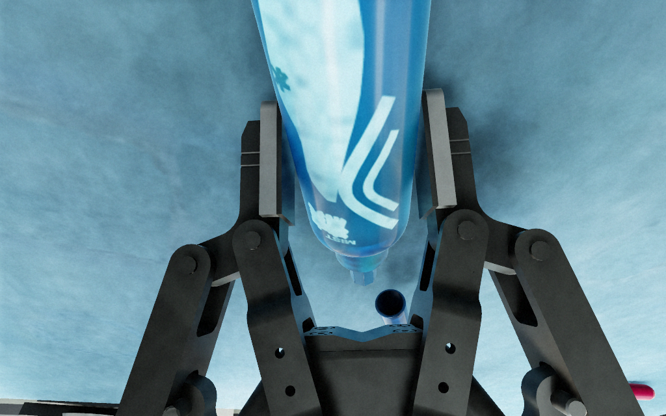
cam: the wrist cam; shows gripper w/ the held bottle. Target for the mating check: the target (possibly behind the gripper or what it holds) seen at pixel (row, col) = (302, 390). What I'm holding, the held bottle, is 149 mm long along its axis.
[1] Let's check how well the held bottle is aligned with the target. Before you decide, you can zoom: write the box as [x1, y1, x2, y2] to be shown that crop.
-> [300, 220, 440, 360]
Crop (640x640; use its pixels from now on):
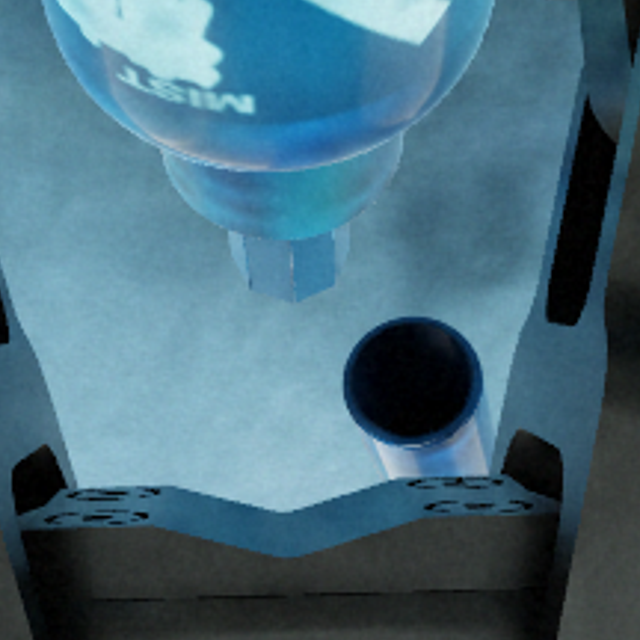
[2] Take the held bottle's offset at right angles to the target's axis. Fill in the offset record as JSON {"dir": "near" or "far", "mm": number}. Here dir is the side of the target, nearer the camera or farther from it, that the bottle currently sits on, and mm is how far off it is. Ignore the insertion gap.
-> {"dir": "far", "mm": 4.8}
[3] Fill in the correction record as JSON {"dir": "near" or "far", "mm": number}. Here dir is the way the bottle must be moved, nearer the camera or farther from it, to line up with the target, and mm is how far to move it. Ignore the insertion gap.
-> {"dir": "near", "mm": 4.8}
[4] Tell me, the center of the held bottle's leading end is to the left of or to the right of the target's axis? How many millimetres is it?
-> Left, 8.1 mm
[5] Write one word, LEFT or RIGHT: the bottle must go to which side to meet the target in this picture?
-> RIGHT
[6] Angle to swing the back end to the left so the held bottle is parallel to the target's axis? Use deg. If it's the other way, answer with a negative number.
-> 9
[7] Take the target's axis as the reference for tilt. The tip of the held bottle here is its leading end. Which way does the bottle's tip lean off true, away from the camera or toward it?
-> Away
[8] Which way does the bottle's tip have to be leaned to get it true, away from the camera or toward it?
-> Toward
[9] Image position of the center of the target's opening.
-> (410, 377)
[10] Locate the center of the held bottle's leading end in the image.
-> (290, 249)
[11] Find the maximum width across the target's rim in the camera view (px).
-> 120 px
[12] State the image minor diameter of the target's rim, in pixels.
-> 110 px
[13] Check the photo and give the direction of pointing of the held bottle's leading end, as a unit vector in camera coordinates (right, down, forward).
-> [0.11, 0.63, 0.77]
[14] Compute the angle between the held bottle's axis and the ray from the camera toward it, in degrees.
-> 29°
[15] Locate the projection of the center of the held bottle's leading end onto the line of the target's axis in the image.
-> (370, 259)
